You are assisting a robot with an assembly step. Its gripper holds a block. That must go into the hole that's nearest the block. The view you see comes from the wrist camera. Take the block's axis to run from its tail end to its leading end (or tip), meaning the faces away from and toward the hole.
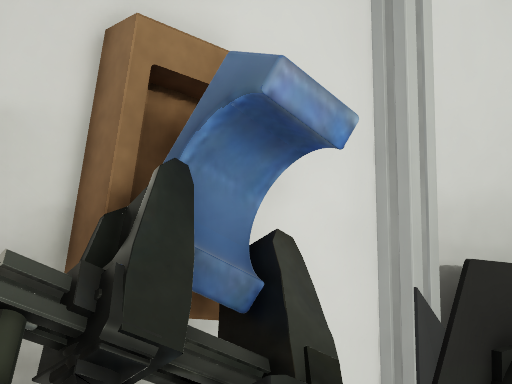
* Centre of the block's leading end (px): (214, 167)
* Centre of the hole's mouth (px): (180, 173)
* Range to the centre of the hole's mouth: 18.7 cm
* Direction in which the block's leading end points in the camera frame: [-0.47, -0.24, 0.85]
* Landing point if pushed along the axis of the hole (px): (181, 171)
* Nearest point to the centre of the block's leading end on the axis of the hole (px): (213, 170)

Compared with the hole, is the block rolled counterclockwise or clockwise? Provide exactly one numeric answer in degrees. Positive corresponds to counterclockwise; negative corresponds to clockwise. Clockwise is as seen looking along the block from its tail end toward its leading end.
-15

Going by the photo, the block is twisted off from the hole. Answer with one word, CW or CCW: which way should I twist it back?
CCW

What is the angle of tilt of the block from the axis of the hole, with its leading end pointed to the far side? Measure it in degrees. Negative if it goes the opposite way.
+12

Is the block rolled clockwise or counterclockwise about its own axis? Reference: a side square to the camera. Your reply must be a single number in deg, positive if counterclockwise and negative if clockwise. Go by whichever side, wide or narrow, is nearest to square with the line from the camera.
-4

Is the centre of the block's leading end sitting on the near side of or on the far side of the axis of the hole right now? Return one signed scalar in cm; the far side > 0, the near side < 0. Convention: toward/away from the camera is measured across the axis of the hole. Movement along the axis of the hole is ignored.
0.0

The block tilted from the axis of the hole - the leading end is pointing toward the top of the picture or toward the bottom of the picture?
Up

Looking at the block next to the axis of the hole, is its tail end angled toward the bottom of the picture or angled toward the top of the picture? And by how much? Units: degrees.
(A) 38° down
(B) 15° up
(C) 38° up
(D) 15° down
D
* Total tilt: 19°
